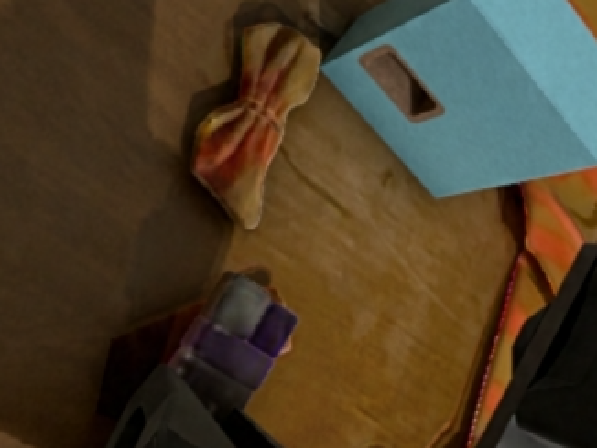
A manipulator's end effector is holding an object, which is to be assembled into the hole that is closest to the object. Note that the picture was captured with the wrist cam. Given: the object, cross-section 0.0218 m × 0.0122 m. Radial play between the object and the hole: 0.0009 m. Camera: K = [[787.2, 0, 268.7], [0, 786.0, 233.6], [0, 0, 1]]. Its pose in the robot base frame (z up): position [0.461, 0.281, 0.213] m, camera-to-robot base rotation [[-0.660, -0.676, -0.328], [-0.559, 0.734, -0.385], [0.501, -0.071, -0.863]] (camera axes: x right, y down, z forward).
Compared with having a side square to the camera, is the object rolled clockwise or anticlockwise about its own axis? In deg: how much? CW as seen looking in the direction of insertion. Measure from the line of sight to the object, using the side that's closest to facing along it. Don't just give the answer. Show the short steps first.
Across its leading end, its midline runs from (232,269) to (295,310)
Square to the camera, that would run from (230,269) to (298,311)
So it's rolled about 20° clockwise
Answer: 20 degrees clockwise

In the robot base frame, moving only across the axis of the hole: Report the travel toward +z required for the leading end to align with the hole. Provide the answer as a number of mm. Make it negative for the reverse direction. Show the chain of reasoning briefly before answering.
Move to the right ≈ -3.6 mm, along [-0.92, 0.00, 0.38]
Move further from the camera ≈ 6.6 mm, along [-0.38, 0.00, -0.92]
z: -3.6 × 0.38 + 6.6 × -0.92 = -7.4 mm
Answer: -7.4

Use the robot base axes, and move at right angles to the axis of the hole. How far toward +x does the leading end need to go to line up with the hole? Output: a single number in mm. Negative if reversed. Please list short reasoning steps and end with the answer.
Move to the right ≈ -3.6 mm, along [-0.92, 0.00, 0.38]
Move further from the camera ≈ 6.6 mm, along [-0.38, 0.00, -0.92]
x: -3.6 × -0.92 + 6.6 × -0.38 = 0.8 mm
Answer: +0.8

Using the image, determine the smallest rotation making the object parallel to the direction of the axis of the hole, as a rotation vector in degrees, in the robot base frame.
[13, 0, -11]

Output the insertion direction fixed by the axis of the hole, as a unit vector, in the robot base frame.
[0.00, -1.00, 0.00]

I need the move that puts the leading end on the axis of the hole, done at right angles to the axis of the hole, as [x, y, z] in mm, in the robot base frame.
[0.8, 0.0, -7.5]

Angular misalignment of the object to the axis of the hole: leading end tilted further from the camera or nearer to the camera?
nearer

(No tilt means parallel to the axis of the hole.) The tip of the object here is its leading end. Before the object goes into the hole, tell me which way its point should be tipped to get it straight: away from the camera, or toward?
Away

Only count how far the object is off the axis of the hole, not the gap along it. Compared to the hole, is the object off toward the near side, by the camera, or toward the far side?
Toward the near side, 6.6 mm.

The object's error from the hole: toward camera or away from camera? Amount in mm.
Toward camera, 6.6 mm.
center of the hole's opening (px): (401,85)
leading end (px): (264,290)
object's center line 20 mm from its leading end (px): (223,356)
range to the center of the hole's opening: 25.1 cm
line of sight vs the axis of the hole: 53 degrees
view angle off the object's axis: 87 degrees
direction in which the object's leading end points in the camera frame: [0.52, -0.84, 0.12]
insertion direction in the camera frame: [0.56, -0.73, 0.39]
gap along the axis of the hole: 82.8 mm
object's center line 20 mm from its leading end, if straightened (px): (219,350)
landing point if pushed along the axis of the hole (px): (418,81)
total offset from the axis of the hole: 7.5 mm
